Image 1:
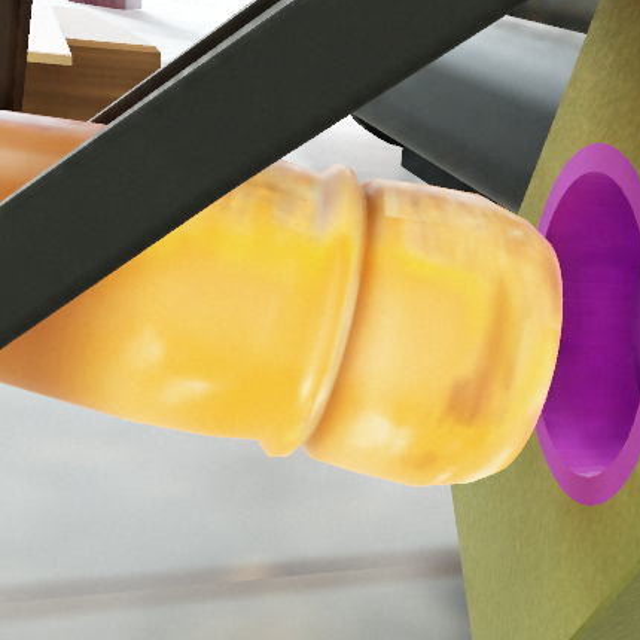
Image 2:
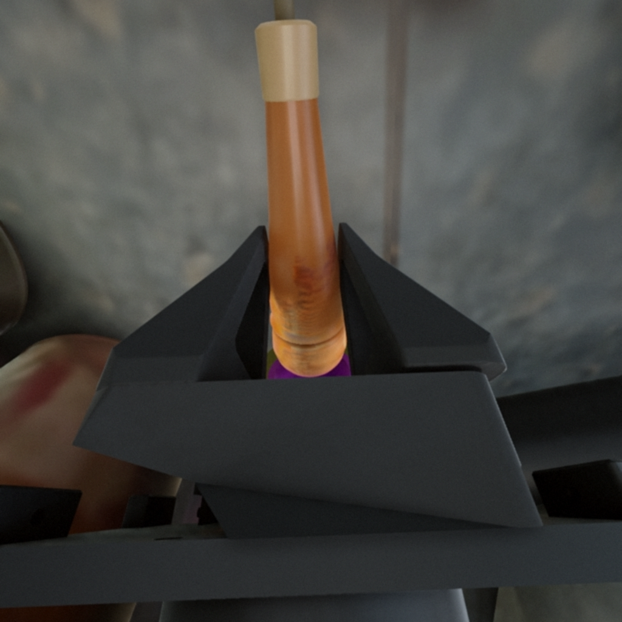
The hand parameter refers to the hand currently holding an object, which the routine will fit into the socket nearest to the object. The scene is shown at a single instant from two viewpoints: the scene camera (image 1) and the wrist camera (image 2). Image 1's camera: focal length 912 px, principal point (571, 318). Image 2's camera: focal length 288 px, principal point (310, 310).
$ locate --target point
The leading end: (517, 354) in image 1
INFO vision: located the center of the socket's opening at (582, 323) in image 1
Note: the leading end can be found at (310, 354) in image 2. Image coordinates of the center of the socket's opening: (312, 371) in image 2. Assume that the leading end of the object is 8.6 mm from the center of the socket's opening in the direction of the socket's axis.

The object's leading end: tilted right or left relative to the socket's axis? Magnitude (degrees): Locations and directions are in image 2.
Left, 0.5°
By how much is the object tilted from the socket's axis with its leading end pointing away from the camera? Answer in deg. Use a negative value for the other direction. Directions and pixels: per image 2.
11.2
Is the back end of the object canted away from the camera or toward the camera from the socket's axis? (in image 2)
Toward
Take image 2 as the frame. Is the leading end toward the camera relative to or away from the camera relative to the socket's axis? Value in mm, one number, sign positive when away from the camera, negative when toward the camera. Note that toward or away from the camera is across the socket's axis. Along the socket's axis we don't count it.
4.6
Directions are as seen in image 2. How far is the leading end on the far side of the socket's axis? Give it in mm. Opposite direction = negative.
4.6
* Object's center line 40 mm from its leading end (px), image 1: (201, 286)
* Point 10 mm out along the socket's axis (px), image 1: (511, 321)
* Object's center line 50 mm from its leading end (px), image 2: (304, 277)
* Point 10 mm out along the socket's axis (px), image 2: (310, 357)
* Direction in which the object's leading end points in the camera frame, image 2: [0.05, 0.76, 0.65]
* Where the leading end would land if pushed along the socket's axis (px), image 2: (311, 366)
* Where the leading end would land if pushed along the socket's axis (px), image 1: (577, 355)
